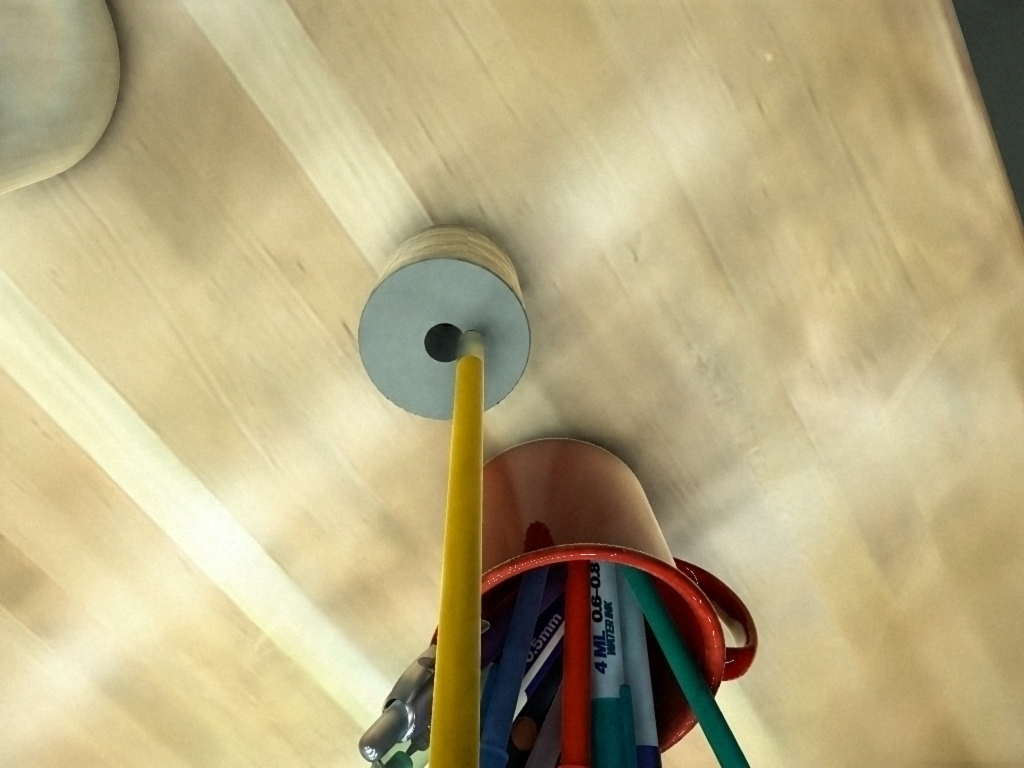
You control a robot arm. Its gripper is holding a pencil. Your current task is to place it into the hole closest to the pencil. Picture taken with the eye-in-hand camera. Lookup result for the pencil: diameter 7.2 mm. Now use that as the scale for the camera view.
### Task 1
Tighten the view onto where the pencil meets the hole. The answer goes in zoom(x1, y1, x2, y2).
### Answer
zoom(400, 280, 540, 420)
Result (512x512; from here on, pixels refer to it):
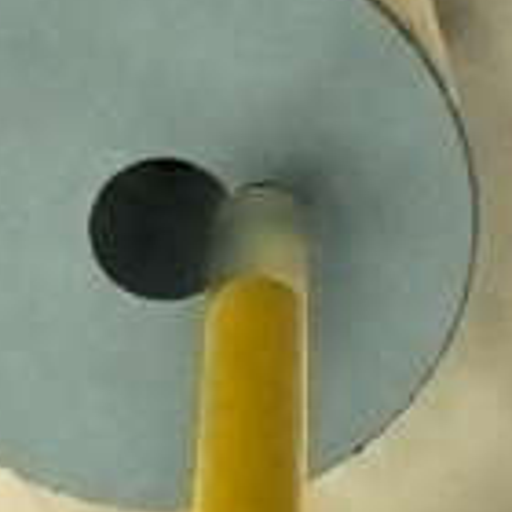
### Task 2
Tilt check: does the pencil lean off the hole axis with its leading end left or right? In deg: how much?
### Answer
right, 1°
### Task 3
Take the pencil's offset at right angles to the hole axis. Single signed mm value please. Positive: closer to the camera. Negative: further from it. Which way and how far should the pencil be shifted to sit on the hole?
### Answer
-2.9
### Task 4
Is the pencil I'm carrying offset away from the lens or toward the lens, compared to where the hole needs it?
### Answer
It's offset toward the lens.
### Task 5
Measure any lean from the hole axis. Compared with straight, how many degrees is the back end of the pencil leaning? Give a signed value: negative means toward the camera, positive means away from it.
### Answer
+12°
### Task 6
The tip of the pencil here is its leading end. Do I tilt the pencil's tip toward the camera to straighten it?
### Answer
No.
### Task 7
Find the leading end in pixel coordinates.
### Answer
[262, 213]
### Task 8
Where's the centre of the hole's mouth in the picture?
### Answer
[164, 230]
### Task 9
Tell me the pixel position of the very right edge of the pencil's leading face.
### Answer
[302, 215]
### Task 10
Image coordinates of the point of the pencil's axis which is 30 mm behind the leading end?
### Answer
[252, 439]
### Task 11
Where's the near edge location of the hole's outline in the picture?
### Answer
[167, 157]
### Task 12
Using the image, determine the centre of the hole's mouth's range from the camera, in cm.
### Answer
20.4 cm
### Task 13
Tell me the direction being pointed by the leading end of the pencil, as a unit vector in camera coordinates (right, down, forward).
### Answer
[-0.03, -0.56, 0.83]
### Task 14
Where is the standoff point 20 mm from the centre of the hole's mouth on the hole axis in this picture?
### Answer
[155, 322]
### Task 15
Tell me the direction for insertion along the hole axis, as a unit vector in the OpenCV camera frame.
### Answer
[-0.06, -0.38, 0.92]
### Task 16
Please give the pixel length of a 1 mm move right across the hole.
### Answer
12.9
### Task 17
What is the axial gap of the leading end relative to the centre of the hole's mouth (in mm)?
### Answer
3.3 mm
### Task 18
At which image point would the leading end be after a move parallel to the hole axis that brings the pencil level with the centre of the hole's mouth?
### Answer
[261, 199]
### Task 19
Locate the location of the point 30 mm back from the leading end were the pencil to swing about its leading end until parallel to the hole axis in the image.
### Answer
[263, 358]
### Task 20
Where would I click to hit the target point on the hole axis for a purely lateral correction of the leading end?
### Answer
[163, 244]
